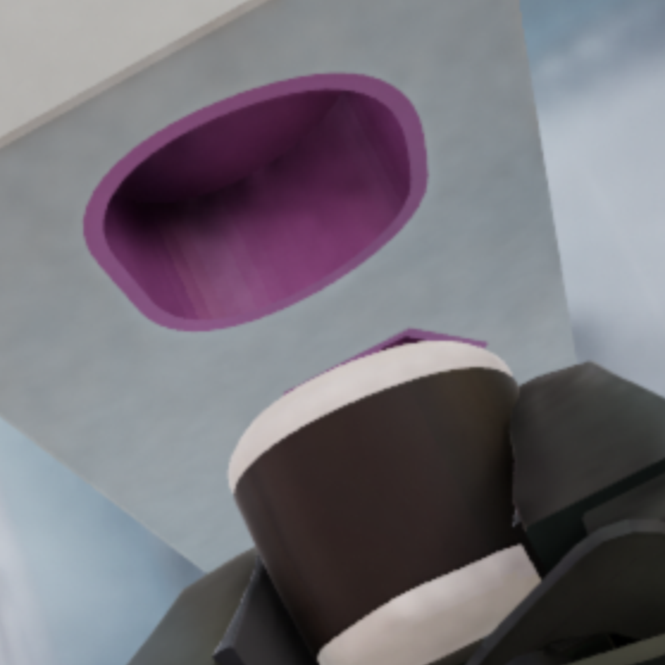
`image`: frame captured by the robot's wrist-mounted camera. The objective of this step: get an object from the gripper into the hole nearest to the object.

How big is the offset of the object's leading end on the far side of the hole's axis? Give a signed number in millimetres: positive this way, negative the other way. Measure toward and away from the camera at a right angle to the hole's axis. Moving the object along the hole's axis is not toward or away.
-1.9
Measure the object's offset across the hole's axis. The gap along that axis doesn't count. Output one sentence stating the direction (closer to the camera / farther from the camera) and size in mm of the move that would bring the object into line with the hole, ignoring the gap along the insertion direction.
Move it 1.9 mm farther from the camera.
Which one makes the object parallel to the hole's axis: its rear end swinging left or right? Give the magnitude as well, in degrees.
0 degrees
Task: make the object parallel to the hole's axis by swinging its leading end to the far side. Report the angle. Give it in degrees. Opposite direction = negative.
1
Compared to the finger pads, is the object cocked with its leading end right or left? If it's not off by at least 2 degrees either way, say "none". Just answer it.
none
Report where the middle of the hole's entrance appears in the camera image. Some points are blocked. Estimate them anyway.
(261, 212)
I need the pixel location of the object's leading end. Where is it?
(355, 409)
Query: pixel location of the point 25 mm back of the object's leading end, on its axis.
(444, 598)
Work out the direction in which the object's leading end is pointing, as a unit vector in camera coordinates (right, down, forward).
[-0.39, -0.87, 0.29]
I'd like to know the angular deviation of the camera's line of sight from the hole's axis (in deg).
58 degrees
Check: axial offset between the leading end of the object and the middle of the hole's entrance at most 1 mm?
no
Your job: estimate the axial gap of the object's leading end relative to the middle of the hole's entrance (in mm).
30.3 mm
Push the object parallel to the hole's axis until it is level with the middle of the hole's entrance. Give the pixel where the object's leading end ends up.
(256, 205)
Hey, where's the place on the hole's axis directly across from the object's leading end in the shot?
(359, 415)
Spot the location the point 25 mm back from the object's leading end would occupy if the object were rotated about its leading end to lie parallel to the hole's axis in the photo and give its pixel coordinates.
(445, 597)
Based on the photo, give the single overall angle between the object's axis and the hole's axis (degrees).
1 degree
